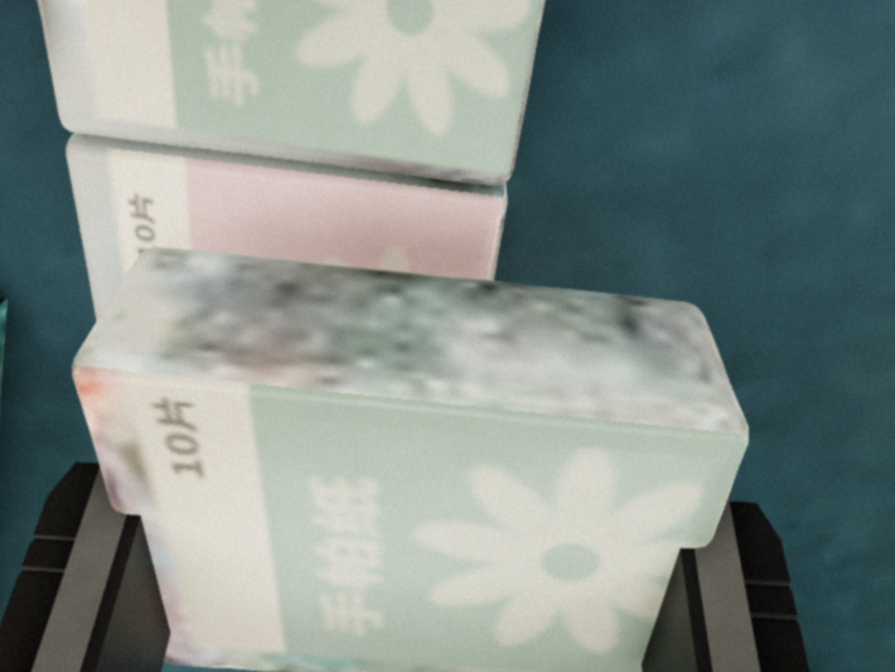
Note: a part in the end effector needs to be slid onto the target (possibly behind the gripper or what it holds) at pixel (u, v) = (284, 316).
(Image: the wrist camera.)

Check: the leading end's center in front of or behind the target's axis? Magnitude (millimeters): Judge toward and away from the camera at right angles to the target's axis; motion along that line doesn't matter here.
in front, 7.8 mm

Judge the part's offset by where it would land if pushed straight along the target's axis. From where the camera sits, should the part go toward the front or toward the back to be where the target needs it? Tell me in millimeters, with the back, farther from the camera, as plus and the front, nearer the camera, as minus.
+7.8 mm

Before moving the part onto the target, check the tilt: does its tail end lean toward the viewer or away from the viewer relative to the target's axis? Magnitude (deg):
away, 1°

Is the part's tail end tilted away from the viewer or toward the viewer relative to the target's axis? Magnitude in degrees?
away, 1°

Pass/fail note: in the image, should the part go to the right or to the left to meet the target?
To the left

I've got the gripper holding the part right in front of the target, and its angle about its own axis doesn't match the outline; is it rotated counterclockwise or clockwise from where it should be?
It's rotated 4° counterclockwise from where it should be.

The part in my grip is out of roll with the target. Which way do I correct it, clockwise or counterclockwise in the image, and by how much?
Clockwise, by 4°.

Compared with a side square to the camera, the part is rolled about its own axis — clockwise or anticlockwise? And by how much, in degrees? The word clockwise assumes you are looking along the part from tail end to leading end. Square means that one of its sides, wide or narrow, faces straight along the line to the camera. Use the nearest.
anticlockwise, 2°
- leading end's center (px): (418, 415)
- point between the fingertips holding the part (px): (414, 478)
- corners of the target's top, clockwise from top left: (63, 146), (505, 197), (461, 451), (105, 413)
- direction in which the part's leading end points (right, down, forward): [0.06, -0.62, 0.78]
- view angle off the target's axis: 34°
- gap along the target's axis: 29.7 mm
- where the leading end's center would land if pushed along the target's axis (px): (426, 308)
